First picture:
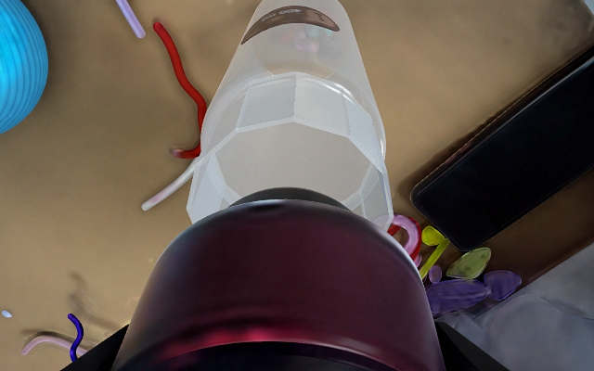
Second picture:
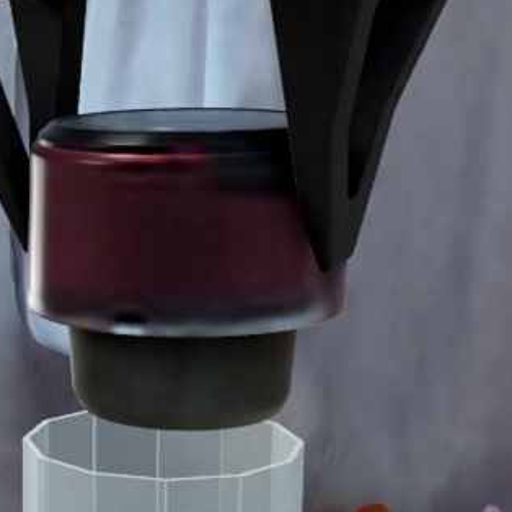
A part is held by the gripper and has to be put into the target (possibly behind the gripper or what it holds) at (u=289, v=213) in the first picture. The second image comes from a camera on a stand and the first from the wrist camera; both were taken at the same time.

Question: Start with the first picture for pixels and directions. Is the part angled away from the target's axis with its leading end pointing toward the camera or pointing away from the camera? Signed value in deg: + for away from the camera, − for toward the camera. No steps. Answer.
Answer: 0
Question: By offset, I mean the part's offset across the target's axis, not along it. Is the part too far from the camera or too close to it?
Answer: Too far from the camera, by 9.0 mm.
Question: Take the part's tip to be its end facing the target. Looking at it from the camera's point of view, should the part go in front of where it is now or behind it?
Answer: front
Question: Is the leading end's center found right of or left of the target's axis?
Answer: Right
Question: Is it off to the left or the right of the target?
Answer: right
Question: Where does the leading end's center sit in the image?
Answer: [289, 249]
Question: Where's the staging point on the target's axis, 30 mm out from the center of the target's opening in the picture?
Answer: [285, 284]
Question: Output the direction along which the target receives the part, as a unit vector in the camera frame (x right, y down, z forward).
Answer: [0.02, -0.53, 0.85]
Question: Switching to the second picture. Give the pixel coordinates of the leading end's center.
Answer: [179, 406]
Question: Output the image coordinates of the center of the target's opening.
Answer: [162, 440]
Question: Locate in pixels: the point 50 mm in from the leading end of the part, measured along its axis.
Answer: [183, 187]
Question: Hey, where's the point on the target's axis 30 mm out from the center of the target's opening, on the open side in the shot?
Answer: [164, 308]
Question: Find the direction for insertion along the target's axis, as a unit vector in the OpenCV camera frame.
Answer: [0.02, 0.98, 0.21]
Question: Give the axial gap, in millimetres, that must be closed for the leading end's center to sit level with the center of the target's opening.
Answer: 5.8 mm
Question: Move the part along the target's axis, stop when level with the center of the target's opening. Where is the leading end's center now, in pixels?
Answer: [179, 430]
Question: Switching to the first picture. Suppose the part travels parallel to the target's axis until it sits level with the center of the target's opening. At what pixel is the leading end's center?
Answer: [290, 237]
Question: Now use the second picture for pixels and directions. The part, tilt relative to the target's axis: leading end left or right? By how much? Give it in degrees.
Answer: 0°
